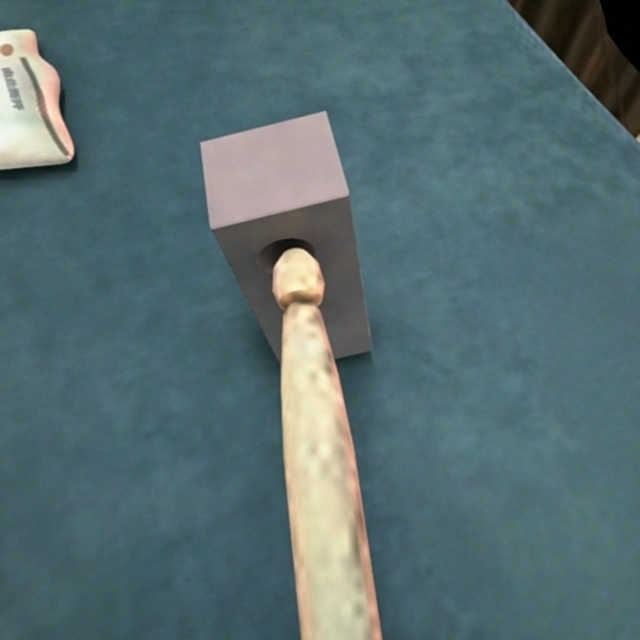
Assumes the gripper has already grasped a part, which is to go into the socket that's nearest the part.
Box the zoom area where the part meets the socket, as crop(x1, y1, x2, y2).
crop(150, 140, 470, 460)
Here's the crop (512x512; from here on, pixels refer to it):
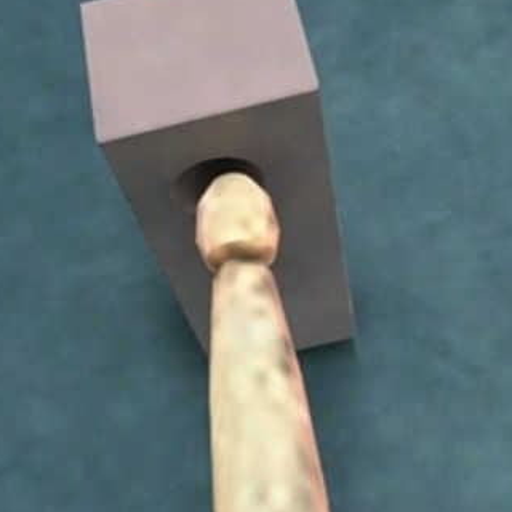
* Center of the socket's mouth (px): (218, 187)
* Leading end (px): (230, 177)
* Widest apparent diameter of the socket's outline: 96 px
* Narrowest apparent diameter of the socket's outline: 57 px
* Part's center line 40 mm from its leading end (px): (257, 395)
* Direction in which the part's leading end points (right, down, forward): [-0.12, -0.88, 0.45]
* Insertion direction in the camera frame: [-0.18, -0.85, 0.49]
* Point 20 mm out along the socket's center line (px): (236, 283)
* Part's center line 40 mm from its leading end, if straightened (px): (273, 387)
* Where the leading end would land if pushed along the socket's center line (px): (228, 167)

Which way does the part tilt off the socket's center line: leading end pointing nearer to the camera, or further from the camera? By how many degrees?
Nearer, 3°

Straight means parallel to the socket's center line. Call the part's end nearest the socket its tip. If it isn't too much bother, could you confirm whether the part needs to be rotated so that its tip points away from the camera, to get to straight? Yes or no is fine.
Yes

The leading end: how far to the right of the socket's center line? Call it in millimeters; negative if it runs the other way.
2.5

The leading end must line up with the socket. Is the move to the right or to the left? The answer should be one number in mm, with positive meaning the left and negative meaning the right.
2.5

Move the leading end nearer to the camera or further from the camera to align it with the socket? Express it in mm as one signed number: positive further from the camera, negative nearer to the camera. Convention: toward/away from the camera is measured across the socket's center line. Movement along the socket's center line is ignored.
5.2

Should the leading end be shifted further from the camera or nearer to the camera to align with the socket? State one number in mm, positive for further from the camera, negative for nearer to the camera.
5.2

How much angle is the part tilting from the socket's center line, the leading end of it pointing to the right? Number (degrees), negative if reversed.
4

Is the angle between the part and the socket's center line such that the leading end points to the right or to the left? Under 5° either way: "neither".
neither
